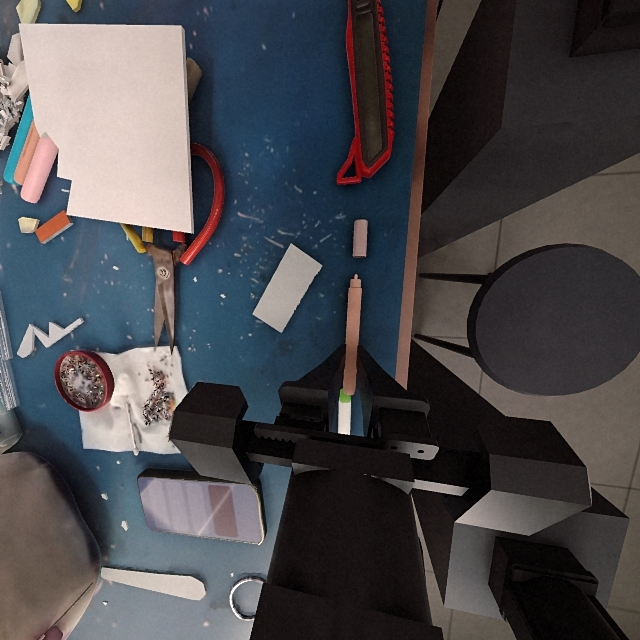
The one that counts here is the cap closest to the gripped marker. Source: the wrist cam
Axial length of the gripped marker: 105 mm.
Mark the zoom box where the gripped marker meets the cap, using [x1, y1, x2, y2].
[320, 230, 420, 330]
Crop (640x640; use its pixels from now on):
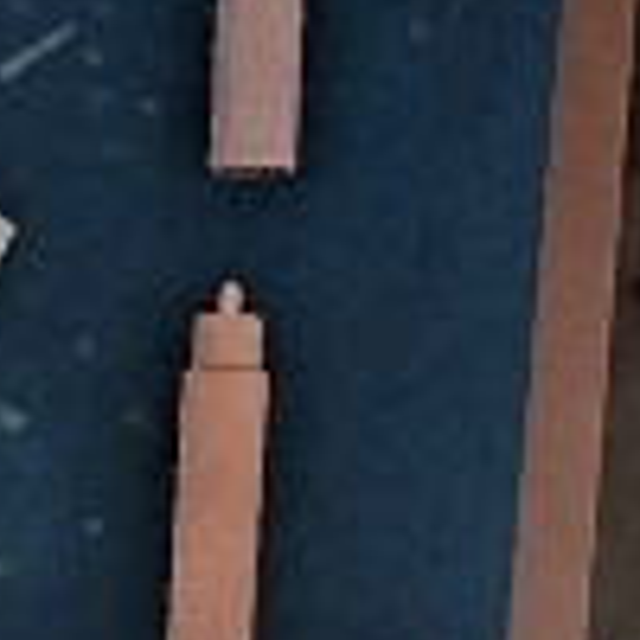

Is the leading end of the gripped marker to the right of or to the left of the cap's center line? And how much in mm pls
left, 2 mm

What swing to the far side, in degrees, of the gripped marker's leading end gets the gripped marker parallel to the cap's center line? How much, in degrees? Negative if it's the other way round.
-7

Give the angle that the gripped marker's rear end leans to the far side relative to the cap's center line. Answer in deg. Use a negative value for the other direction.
-7

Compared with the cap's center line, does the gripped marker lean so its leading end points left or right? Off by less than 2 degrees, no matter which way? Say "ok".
ok

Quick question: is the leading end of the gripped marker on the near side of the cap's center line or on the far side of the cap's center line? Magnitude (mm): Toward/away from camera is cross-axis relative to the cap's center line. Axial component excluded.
Can't tell exactly from this view: probably between 13 mm to the near side and 10 mm to the far side. A closer look or another angle would help.
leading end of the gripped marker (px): [231, 283]
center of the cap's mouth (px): [252, 172]
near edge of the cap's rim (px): [252, 166]
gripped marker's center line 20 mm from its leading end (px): [222, 431]
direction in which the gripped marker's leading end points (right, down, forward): [0.05, -1.00, -0.04]
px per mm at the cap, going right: 7.6
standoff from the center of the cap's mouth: 15 mm
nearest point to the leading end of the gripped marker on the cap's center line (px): [247, 284]
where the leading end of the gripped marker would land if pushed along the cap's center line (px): [235, 170]
